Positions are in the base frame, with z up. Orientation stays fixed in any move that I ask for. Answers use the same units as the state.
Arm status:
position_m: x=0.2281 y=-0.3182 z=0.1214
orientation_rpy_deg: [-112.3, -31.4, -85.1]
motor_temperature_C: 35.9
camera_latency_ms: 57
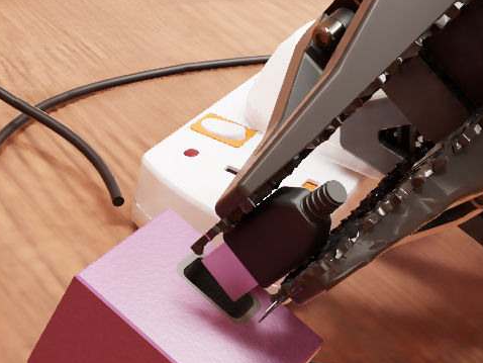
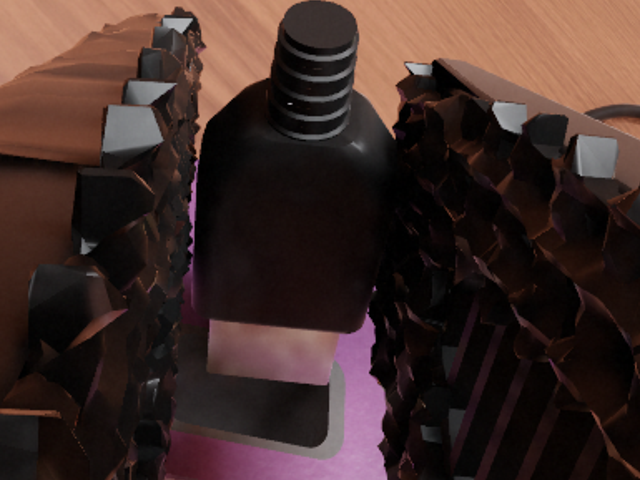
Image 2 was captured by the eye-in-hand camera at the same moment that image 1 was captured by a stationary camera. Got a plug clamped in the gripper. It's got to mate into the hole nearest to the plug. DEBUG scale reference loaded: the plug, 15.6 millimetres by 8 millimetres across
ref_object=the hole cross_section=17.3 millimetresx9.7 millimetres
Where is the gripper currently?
x=0.2281 y=-0.3182 z=0.1214
